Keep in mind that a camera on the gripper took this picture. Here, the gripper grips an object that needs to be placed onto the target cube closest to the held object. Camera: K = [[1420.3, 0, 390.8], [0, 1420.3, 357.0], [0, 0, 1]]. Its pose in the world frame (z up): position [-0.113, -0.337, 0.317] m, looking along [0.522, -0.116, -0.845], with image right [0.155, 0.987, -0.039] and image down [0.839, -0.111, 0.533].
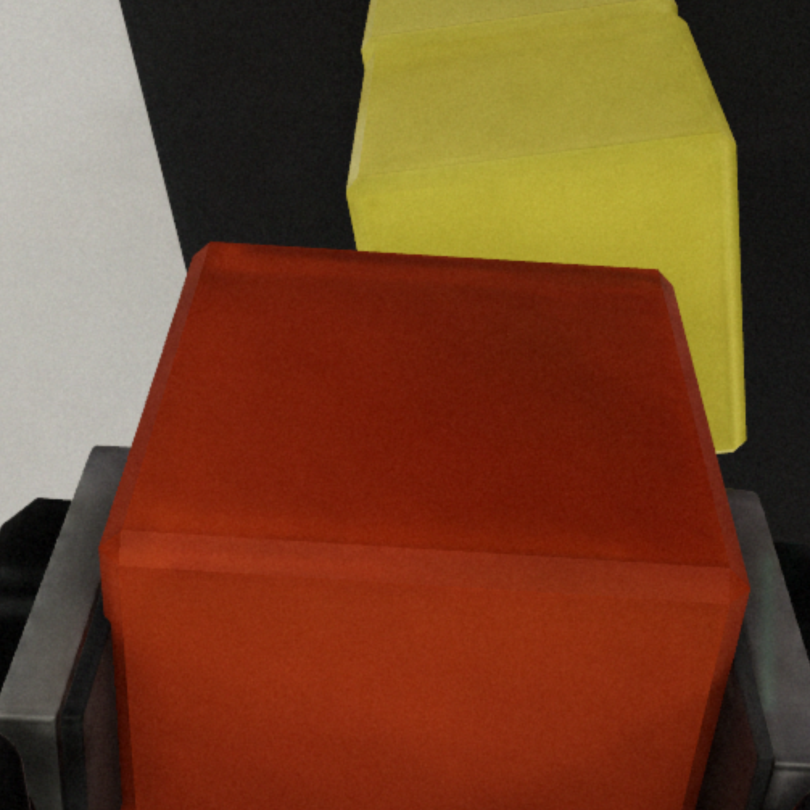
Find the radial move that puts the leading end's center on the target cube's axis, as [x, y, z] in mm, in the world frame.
[7.7, 16.7, 0.0]
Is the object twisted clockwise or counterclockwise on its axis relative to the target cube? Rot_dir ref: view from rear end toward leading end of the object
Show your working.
Across its leading end, its midline runs from [204, 426] to [636, 454]
Matched to the target cube, that would run from [209, 462] to [638, 417]
So it's rolled about 12° clockwise
Answer: clockwise
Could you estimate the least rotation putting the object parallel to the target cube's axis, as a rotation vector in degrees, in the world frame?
[0, 0, 0]
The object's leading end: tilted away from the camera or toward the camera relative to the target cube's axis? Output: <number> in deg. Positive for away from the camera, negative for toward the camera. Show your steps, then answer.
If it were straight, the object would be seen about 36° from end-on
It's seen about 36° from end-on
Its rear end leans 36 - 36 = 0°
Answer: 0
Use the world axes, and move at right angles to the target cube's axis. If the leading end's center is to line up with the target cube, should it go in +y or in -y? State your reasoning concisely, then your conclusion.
Move right ≈ 17.3 mm, along [0.08, 1.00, 0.00]
Move away from the camera ≈ 6.2 mm, along [1.00, -0.08, 0.00]
y: 17.3 × 1.0 + 6.2 × -0.08 = 16.8 mm
Answer: +y
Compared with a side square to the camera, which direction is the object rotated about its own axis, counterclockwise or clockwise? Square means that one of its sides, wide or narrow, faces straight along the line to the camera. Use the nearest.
clockwise
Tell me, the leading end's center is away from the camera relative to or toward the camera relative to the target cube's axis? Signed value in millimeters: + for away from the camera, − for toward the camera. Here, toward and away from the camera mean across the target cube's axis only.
-6.2
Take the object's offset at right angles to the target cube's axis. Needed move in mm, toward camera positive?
-6.2 mm
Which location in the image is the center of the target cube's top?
[557, 329]
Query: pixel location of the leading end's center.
[420, 440]
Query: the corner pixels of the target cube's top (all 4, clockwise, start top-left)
[349, 190], [734, 141], [744, 455], [406, 489]
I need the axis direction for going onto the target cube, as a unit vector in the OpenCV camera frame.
[0.04, -0.53, 0.85]
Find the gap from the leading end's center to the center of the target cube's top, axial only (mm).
33.2
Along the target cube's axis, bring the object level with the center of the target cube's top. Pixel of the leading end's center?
[425, 295]
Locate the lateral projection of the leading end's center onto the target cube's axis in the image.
[574, 479]
